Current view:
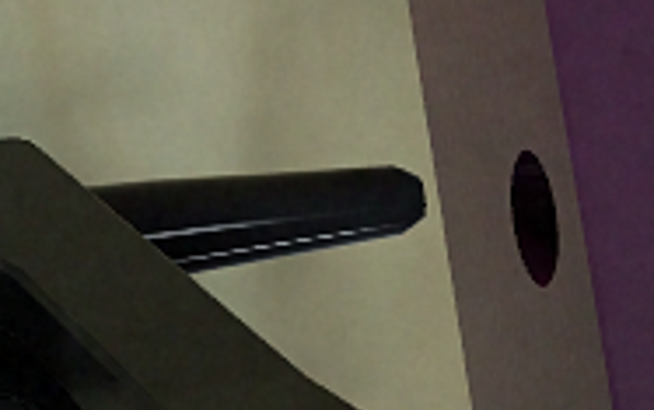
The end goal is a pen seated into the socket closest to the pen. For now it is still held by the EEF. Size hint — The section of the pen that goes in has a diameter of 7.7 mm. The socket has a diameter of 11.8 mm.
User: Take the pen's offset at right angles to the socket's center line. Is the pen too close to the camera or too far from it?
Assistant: Too close

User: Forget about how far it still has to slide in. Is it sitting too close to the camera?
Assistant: Yes

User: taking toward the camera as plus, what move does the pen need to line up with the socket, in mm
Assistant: -4.1 mm

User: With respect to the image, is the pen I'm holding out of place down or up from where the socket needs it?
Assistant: up

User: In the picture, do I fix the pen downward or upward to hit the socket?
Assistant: Fix it downward in the picture.

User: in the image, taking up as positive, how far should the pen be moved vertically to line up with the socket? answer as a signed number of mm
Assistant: -3.0 mm
